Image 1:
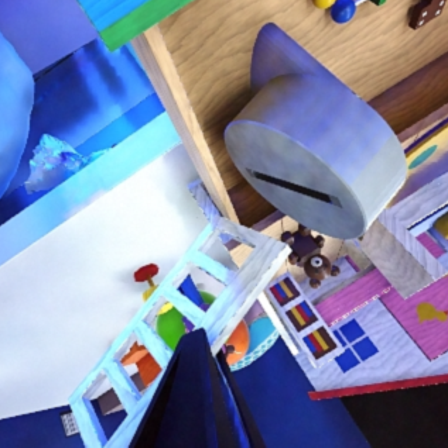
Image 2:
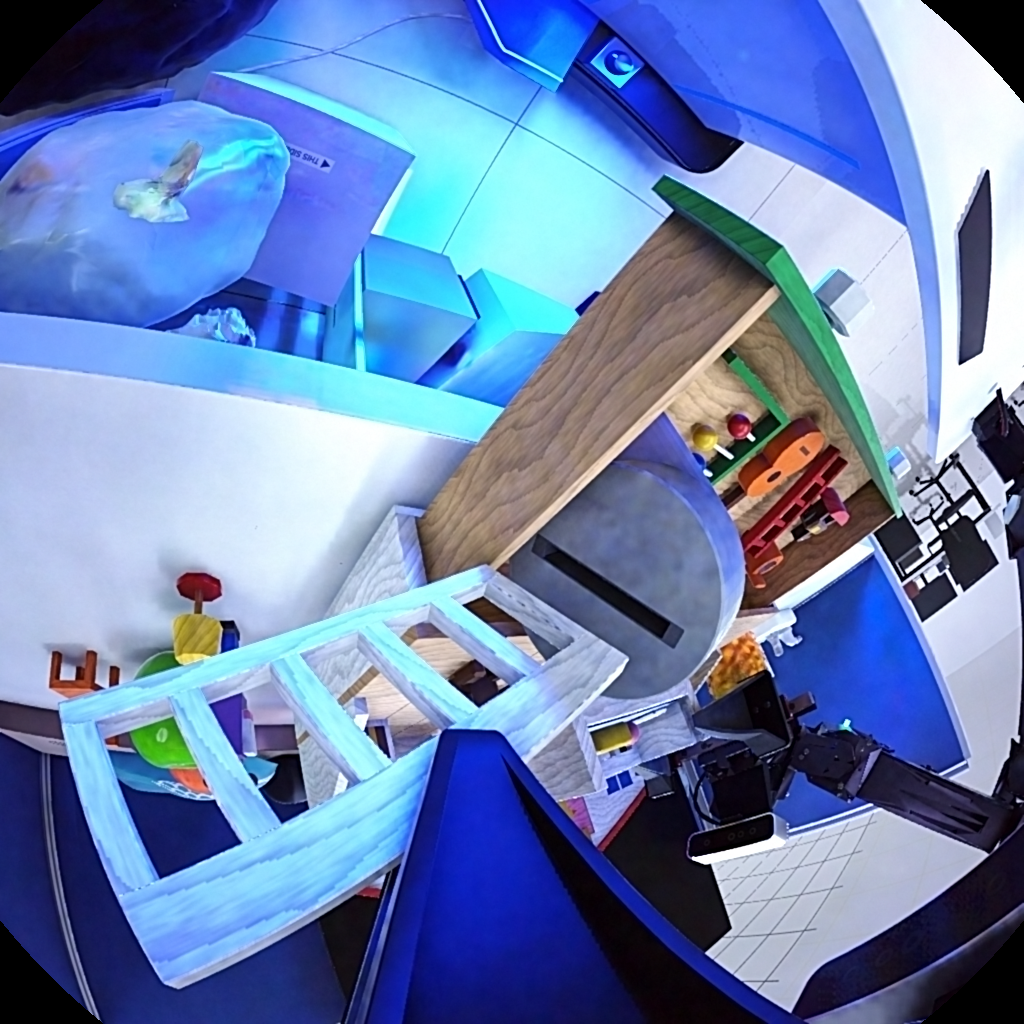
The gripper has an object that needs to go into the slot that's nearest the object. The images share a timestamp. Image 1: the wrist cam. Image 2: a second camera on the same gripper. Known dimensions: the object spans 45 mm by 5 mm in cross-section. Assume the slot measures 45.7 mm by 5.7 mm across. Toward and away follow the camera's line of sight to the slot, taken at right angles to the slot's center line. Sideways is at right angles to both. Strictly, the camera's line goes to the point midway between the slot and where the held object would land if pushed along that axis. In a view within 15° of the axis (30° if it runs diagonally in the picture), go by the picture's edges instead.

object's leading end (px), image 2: (549, 615)
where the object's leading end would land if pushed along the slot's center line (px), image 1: (287, 185)
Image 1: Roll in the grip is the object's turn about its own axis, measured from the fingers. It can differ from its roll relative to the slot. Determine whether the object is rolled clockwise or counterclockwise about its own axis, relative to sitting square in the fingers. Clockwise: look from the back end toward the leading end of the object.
counterclockwise
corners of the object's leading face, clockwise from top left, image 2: (485, 563), (629, 656), (621, 672), (481, 578)
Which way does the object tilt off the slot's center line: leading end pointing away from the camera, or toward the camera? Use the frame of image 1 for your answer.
away
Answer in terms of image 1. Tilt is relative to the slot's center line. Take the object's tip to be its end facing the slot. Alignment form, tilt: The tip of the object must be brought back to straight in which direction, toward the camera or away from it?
The tip must be brought back 3° toward the camera.
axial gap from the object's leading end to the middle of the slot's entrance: 2.62 cm
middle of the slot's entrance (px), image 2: (602, 588)
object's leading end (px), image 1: (249, 230)
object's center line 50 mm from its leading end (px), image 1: (176, 325)
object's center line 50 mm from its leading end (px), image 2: (388, 705)
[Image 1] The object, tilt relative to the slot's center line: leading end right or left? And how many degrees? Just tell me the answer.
left, 3°
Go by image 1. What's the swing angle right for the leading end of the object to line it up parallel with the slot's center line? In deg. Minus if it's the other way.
3
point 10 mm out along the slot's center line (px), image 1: (273, 202)
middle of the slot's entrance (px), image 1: (287, 185)
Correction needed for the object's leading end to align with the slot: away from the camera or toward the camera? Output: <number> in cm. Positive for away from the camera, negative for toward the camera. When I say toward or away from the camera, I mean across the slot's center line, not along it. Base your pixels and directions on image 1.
-0.01
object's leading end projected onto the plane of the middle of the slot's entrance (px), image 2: (602, 589)
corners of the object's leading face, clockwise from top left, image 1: (215, 213), (287, 243), (292, 250), (221, 220)
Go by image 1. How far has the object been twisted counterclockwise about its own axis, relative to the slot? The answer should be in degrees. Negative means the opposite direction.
1
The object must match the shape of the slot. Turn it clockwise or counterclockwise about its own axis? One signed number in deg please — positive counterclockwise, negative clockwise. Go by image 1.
-1
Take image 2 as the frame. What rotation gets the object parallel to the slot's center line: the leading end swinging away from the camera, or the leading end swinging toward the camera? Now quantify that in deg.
toward, 2°
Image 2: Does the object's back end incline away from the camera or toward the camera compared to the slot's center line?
toward
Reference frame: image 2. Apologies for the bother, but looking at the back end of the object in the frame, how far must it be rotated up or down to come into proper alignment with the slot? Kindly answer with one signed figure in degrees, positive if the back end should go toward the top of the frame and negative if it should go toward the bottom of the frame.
+3°
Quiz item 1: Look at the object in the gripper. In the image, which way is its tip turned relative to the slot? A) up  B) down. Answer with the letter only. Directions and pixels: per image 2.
A
